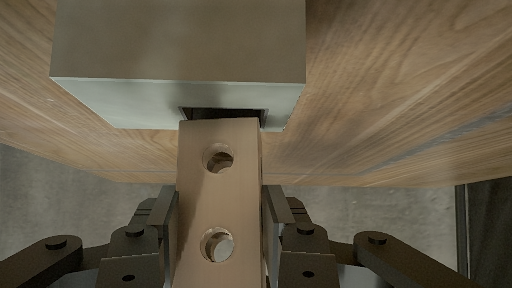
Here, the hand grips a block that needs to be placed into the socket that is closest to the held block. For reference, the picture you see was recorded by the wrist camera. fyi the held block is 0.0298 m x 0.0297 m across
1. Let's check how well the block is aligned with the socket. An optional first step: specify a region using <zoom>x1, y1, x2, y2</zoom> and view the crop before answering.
<zoom>60, 18, 330, 288</zoom>
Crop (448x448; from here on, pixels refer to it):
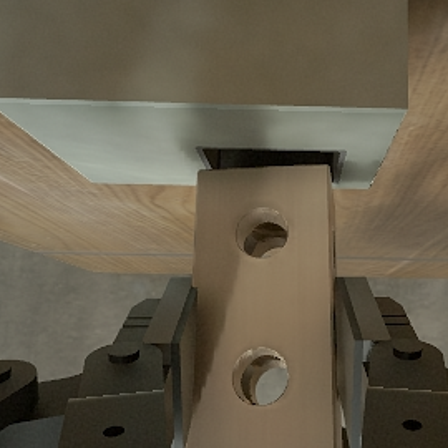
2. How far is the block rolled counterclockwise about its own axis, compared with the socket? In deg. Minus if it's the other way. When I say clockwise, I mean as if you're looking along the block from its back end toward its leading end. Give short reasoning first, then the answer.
Across its leading end, its midline runs from [210, 193] to [332, 187]
Matched to the socket, that would run from [209, 190] to [332, 190]
So it's rolled about 6° counterclockwise
Answer: 6
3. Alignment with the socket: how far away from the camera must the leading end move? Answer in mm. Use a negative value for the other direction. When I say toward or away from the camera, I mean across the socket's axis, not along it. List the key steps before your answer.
Leading end at [271, 190], socket at [273, 166]
Gap along the axis ≈ 5.3 mm
Pushed straight in, it lands at [272, 169]
Its miss has a component of 2.5 px away from the camera
Scale that way ≈ 1.0 px/mm
Offset = 2.5 / 1.0 = 2.5 mm
Answer: -2.5
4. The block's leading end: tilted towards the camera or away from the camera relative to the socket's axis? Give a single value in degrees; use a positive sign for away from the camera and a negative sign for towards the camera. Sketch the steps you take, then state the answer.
If it were straight, the block would be seen about 78° from end-on
It's seen about 68° from end-on
Its back end leans 78 - 68 = 10° towards the camera, so its leading end points away from the camera
Answer: 10
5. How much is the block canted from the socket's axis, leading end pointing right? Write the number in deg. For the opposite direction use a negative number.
-1
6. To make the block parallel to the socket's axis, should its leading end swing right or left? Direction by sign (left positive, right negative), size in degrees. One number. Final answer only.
-1
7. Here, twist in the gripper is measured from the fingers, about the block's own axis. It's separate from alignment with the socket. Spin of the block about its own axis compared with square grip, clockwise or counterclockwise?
counterclockwise
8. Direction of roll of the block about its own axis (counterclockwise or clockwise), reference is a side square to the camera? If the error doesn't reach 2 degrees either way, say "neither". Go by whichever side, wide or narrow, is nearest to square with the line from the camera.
counterclockwise
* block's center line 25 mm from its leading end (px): [270, 291]
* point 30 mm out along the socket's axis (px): [270, 292]
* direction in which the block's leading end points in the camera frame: [-0.02, -0.94, 0.35]
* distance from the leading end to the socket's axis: 2.5 mm
